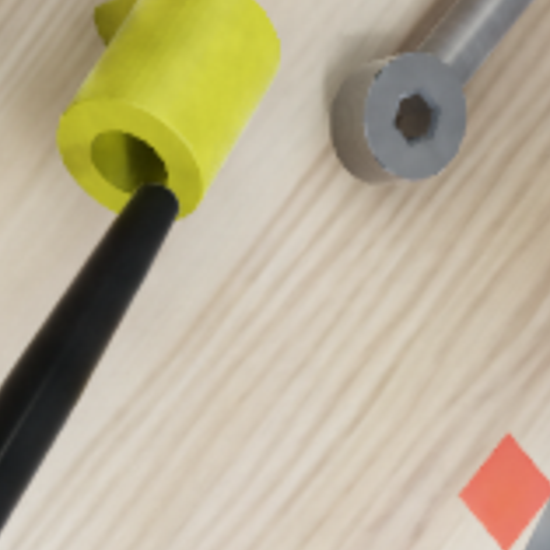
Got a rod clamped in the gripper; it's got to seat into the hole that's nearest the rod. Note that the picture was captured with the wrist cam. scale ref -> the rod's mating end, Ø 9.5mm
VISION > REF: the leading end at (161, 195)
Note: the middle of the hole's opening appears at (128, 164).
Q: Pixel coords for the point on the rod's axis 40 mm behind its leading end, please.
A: (53, 371)
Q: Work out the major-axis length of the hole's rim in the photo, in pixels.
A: 87 px
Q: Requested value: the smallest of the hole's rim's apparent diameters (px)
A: 55 px
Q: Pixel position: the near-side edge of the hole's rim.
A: (142, 139)
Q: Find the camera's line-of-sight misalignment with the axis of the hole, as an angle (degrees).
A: 52°
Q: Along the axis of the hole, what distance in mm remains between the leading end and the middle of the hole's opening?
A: 5.0 mm
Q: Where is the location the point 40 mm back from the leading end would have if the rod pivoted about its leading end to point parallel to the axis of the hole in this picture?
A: (46, 382)
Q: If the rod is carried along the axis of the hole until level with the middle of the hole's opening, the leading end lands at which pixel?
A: (174, 174)
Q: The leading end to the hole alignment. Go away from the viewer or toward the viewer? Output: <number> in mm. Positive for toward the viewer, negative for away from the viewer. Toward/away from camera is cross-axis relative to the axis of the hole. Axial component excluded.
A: -4.2
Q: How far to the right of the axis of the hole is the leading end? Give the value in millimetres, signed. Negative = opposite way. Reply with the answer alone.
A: 7.2
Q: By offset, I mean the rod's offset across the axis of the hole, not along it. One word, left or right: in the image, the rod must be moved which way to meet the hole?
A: left
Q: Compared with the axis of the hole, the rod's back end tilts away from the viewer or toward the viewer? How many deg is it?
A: toward, 5°
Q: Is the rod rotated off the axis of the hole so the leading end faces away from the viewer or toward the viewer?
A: away
